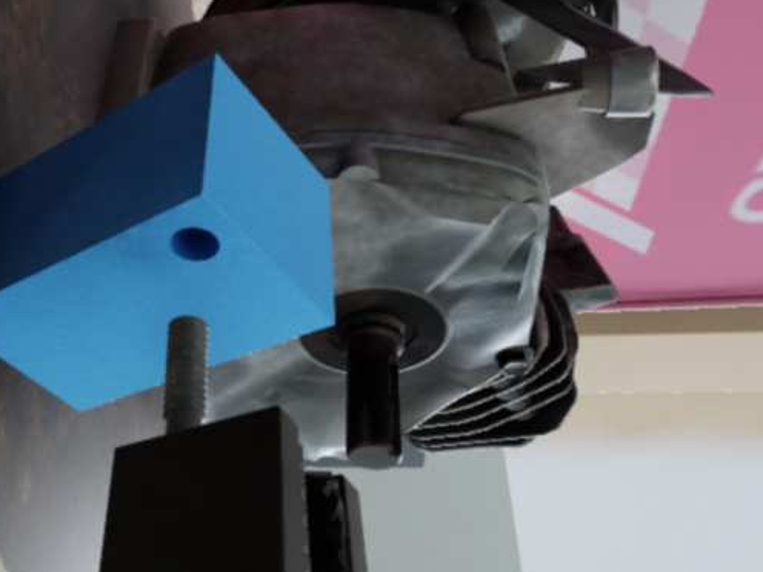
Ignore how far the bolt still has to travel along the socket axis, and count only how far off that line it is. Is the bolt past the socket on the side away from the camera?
Yes
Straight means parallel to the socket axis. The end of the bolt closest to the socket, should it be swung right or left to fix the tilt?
It should be swung right.
